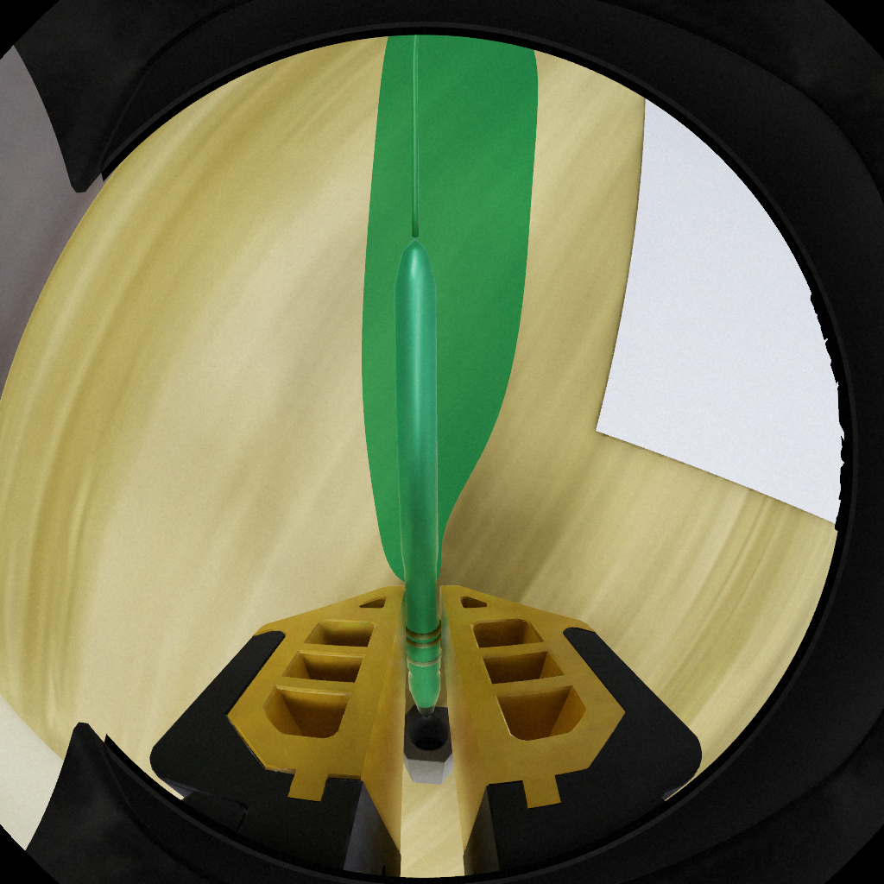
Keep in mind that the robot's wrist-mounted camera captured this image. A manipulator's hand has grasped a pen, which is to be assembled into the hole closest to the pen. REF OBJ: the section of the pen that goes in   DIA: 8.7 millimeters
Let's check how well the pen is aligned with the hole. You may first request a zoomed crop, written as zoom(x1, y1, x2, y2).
zoom(350, 670, 470, 790)
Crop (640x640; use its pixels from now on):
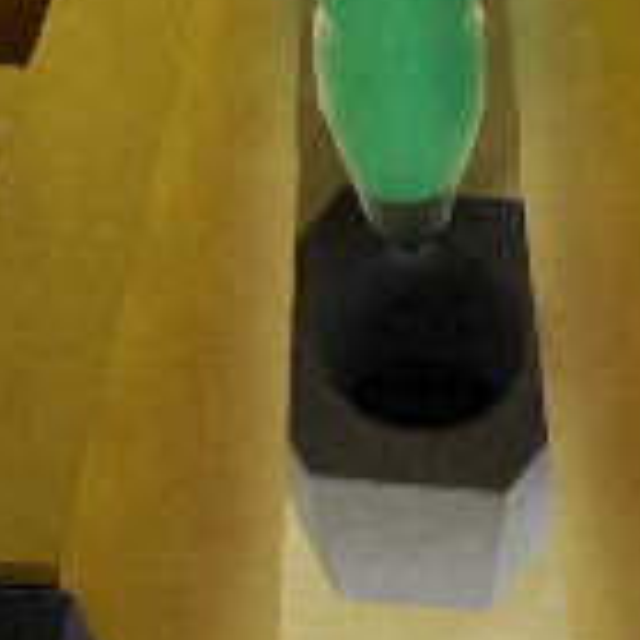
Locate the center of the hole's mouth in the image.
(422, 336)
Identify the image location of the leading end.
(409, 244)
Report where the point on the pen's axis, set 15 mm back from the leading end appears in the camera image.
(402, 92)
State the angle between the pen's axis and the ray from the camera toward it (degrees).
34°
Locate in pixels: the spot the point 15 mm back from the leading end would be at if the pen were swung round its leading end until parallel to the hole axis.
(407, 158)
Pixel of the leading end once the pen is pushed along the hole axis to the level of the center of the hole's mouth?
(410, 275)
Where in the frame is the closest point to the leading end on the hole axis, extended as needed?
(422, 307)
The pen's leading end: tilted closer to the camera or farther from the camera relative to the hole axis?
closer
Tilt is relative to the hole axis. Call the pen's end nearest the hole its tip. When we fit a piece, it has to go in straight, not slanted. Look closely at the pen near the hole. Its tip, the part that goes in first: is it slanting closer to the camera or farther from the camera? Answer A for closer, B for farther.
A
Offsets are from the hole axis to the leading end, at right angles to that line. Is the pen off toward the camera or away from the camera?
away from the camera
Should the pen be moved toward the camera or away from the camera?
toward the camera
